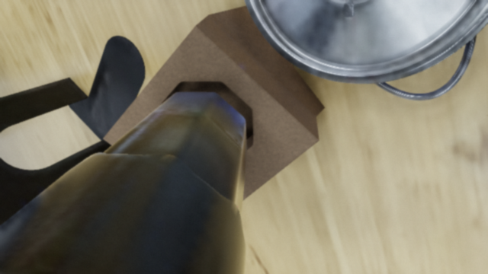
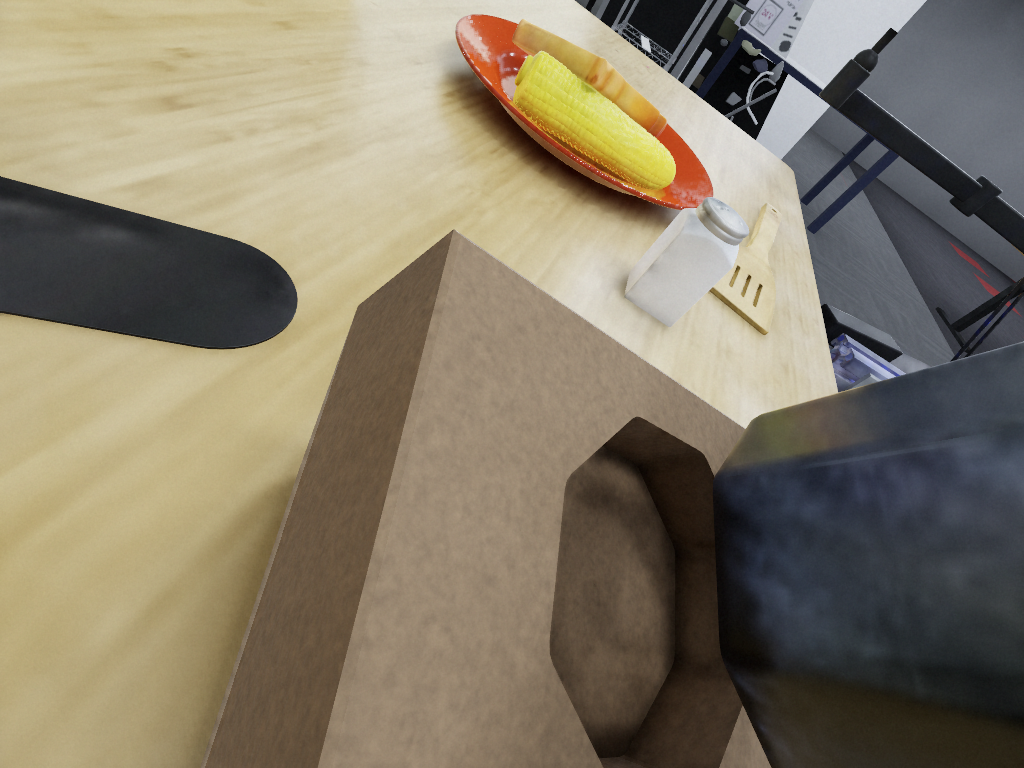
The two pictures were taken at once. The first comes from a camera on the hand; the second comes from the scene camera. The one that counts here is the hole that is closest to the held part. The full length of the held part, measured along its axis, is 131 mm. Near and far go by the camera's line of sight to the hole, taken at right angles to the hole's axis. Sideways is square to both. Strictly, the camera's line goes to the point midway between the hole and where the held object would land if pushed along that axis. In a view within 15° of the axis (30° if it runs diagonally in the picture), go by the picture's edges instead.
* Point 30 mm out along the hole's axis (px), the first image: (193, 151)
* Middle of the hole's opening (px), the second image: (671, 590)
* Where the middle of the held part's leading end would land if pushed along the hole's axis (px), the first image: (208, 119)

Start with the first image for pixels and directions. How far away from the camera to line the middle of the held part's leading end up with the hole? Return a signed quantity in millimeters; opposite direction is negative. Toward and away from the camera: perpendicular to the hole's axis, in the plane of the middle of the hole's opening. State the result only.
+4.9
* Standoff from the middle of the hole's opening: 18.4 mm
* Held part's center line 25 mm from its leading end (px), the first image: (189, 157)
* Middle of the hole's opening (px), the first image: (205, 126)
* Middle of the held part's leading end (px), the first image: (201, 134)

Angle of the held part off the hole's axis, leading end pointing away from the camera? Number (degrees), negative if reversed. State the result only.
+1
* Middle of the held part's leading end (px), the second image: (793, 589)
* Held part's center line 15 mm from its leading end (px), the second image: (913, 595)
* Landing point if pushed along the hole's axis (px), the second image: (685, 583)
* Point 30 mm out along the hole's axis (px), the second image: (873, 605)

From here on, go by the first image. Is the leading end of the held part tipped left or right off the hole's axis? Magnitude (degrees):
1° right
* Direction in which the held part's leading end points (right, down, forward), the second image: [-0.67, 0.24, 0.70]

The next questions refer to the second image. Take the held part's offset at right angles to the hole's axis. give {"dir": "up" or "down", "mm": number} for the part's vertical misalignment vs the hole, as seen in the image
{"dir": "up", "mm": 1.4}

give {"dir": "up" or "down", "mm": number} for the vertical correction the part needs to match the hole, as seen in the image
{"dir": "down", "mm": 1.4}
